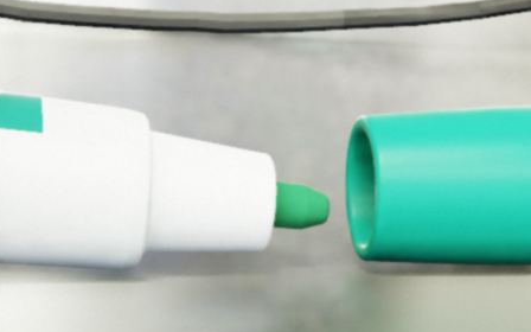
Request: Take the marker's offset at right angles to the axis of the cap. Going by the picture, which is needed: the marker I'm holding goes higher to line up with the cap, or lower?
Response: higher
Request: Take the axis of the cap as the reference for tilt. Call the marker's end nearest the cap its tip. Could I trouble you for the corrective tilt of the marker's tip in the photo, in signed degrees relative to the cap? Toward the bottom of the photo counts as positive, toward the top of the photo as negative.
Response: -5°
